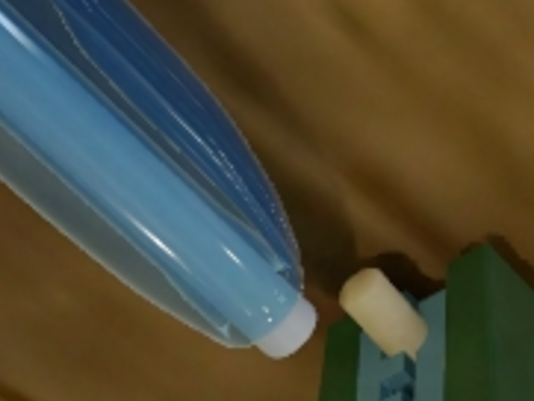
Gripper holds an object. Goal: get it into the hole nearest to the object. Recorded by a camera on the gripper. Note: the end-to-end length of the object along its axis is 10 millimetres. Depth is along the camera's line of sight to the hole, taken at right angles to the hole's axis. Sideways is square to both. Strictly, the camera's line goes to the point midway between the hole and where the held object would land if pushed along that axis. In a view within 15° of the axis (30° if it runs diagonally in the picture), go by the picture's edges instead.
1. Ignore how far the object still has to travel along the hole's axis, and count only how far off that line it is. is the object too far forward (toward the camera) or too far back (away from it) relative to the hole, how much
too far back, 7.9 mm
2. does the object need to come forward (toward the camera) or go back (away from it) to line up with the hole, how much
forward, 7.9 mm
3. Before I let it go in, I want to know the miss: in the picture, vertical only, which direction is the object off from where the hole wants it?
Up
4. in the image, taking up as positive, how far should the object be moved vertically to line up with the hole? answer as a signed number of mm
-5.3 mm
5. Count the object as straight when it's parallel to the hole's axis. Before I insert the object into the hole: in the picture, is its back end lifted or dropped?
Dropped
